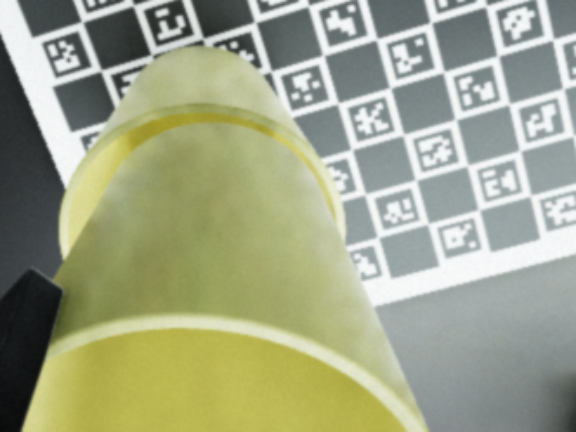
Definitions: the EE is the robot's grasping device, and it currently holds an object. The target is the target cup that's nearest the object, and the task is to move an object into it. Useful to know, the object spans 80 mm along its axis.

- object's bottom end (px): (214, 218)
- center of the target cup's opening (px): (201, 237)
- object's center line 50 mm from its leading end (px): (206, 367)
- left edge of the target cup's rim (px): (67, 239)
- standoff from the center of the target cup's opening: 4.8 mm
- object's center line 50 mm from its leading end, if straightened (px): (220, 356)
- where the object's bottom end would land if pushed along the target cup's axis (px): (214, 208)

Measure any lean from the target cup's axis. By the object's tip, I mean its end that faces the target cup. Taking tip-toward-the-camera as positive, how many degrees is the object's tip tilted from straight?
3 degrees

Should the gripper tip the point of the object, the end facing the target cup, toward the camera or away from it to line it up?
Away from it

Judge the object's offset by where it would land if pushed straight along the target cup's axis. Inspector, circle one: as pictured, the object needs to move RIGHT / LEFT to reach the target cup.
Left

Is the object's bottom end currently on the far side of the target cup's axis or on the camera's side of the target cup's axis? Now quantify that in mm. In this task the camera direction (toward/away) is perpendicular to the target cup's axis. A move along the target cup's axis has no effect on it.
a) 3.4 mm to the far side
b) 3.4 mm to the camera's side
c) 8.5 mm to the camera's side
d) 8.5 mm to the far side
c

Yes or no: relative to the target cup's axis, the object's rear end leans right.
no

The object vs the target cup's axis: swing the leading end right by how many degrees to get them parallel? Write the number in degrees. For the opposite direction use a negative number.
-3
